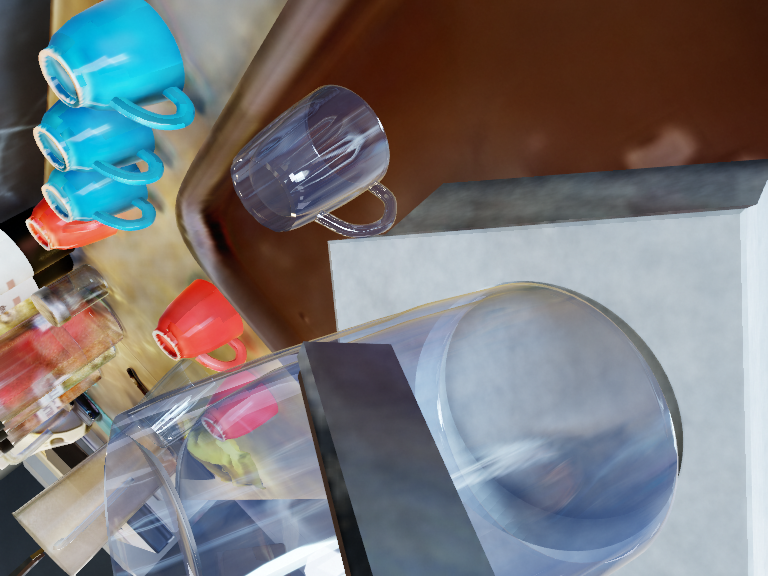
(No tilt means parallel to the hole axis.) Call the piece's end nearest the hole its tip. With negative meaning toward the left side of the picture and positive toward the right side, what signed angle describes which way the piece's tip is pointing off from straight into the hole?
+14.6°

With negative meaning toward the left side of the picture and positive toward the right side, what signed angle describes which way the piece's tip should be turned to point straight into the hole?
-14.6°

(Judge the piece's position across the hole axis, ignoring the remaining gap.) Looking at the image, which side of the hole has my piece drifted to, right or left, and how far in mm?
Right, 6.1 mm

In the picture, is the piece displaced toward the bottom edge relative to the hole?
No
